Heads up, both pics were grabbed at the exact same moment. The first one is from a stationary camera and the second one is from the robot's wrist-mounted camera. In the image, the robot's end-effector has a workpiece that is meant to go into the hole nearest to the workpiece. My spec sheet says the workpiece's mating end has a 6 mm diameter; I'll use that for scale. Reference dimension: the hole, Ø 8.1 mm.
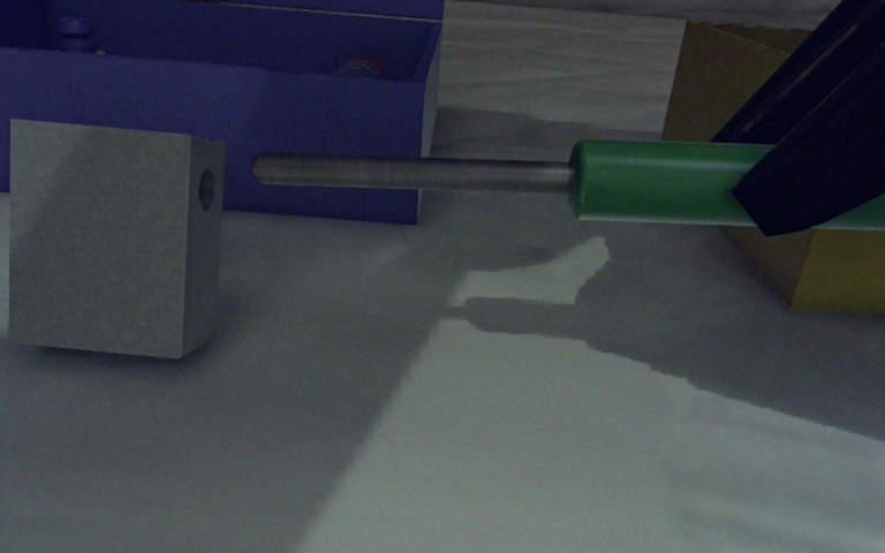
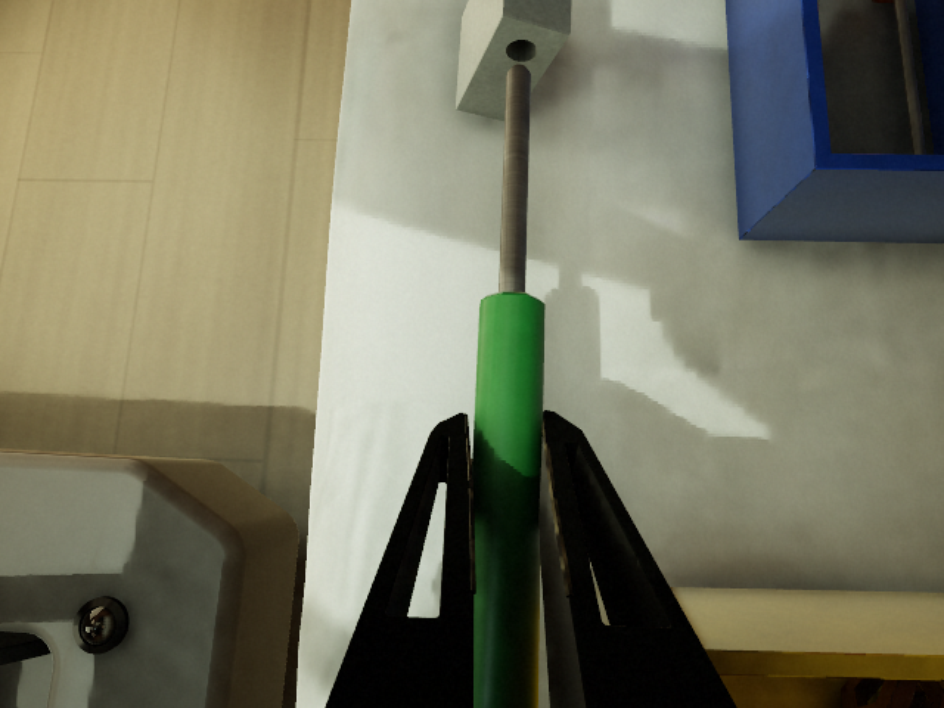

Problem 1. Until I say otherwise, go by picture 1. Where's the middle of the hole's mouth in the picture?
(206, 189)
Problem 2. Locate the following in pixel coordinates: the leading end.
(252, 167)
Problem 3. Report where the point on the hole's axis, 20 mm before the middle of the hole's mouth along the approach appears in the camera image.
(309, 198)
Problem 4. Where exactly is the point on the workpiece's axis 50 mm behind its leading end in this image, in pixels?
(517, 176)
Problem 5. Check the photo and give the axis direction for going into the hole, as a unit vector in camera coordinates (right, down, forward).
[-1.00, -0.09, 0.02]
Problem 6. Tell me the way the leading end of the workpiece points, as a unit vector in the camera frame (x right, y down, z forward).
[-1.00, -0.04, 0.03]
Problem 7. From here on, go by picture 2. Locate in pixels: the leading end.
(518, 68)
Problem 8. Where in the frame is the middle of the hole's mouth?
(521, 51)
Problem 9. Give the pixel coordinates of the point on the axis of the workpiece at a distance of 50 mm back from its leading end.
(512, 257)
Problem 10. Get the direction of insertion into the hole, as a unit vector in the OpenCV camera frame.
[0.06, -0.98, 0.19]
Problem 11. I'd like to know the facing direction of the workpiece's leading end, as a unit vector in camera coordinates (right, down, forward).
[0.05, -0.97, 0.24]
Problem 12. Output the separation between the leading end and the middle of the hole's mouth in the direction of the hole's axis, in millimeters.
9.3 mm
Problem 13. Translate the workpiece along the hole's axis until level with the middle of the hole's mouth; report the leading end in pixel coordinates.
(520, 35)
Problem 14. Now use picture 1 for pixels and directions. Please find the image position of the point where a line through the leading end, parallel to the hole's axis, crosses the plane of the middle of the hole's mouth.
(203, 163)
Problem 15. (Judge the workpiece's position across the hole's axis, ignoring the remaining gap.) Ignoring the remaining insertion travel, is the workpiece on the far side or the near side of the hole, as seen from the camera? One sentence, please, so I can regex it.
It is on the near side.
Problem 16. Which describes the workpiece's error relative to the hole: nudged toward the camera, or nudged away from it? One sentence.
It's nudged toward the camera.
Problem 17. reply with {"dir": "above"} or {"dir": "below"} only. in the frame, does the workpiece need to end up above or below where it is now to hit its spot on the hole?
{"dir": "below"}
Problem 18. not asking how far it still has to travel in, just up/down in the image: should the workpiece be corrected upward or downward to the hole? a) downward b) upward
a
